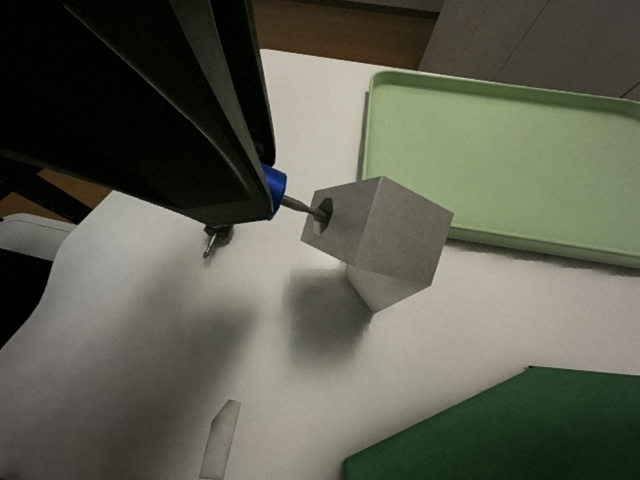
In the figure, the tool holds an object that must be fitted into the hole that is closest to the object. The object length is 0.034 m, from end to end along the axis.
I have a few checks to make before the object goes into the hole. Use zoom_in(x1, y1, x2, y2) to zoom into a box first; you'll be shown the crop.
zoom_in(250, 170, 360, 280)
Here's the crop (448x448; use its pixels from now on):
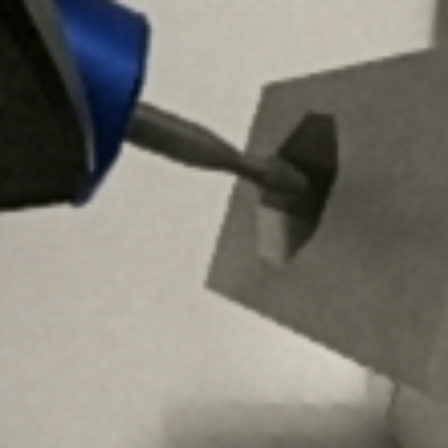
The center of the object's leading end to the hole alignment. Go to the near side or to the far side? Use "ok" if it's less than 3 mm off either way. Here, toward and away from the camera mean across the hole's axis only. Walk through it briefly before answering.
Leading end at (303, 188), hole at (294, 188)
Gap along the axis ≈ 0.9 mm
Pushed straight in, it lands at (311, 191)
Its miss has a component of 16.9 px to the near side
Scale that way ≈ 4.08 px/mm
Offset = 16.9 / 4.08 = 4.1 mm
Final answer: far side
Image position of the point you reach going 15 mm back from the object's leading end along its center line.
(163, 133)
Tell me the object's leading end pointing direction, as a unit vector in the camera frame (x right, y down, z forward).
[0.86, 0.28, 0.43]
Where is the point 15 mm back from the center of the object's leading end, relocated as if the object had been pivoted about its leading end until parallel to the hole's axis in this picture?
(161, 139)
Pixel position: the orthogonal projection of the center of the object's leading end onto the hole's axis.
(287, 186)
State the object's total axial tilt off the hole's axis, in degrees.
2°
